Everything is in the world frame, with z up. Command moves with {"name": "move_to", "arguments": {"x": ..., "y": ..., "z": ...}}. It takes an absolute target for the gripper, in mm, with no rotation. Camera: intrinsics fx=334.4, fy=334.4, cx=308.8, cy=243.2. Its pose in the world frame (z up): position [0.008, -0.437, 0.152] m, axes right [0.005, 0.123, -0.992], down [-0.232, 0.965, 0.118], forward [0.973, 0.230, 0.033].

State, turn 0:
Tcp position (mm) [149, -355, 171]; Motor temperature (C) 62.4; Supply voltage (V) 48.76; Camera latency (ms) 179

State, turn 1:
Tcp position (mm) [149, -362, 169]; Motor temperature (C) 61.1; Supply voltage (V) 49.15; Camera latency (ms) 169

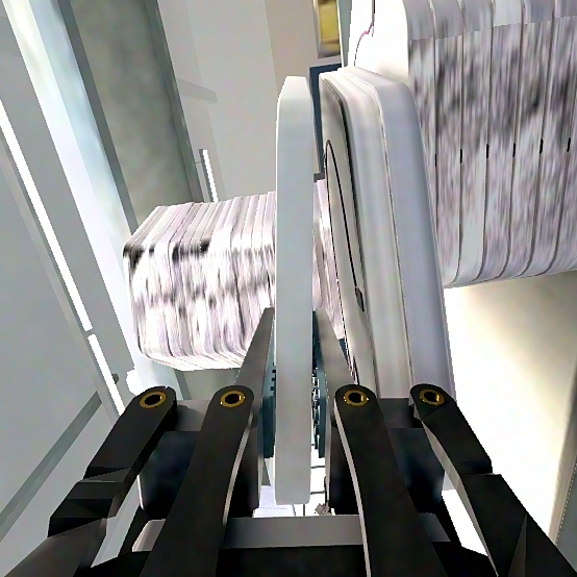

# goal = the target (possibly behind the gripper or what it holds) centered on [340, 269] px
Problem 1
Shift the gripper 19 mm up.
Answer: {"name": "move_to", "arguments": {"x": 149, "y": -362, "z": 188}}

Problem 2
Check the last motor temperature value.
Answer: 61.1 C
